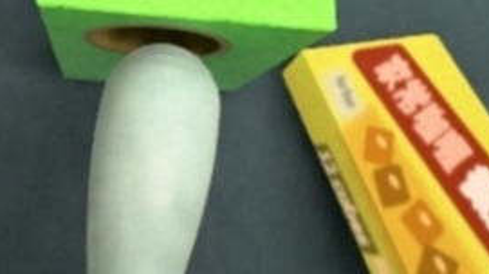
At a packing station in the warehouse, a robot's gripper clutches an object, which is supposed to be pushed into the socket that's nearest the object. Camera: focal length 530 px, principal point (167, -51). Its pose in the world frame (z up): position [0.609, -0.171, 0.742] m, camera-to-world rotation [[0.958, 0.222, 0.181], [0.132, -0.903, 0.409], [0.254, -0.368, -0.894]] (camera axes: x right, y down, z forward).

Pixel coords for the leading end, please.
(169, 46)
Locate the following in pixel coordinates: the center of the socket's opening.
(157, 43)
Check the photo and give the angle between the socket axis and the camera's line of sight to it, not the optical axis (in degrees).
77
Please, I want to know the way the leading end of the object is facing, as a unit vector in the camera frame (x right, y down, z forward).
[0.15, -0.85, 0.51]
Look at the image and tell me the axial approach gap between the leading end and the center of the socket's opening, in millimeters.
1
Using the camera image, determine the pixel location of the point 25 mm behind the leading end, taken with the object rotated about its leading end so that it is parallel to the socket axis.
(164, 139)
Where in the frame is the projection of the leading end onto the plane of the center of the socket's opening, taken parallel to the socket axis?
(169, 44)
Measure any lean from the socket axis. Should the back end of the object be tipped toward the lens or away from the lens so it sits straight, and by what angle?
Away from the lens, 8°
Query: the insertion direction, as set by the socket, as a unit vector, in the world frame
[-0.08, 1.00, 0.00]
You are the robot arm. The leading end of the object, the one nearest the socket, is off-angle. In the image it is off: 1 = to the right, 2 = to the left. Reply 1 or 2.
1
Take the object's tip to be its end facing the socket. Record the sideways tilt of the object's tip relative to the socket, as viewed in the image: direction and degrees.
Right, 6°
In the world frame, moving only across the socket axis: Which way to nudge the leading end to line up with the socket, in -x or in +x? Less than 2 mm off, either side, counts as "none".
-x
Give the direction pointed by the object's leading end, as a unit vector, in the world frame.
[0.05, 0.99, -0.11]
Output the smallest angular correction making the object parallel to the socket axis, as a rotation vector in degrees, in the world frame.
[6, 1, 7]
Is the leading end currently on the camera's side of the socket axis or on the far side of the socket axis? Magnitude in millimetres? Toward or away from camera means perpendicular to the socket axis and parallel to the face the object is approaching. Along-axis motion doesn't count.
Unclear from this view: somewhere between 2 mm to the camera's side and 8 mm to the far side. I'd look again from closer, or from another side.
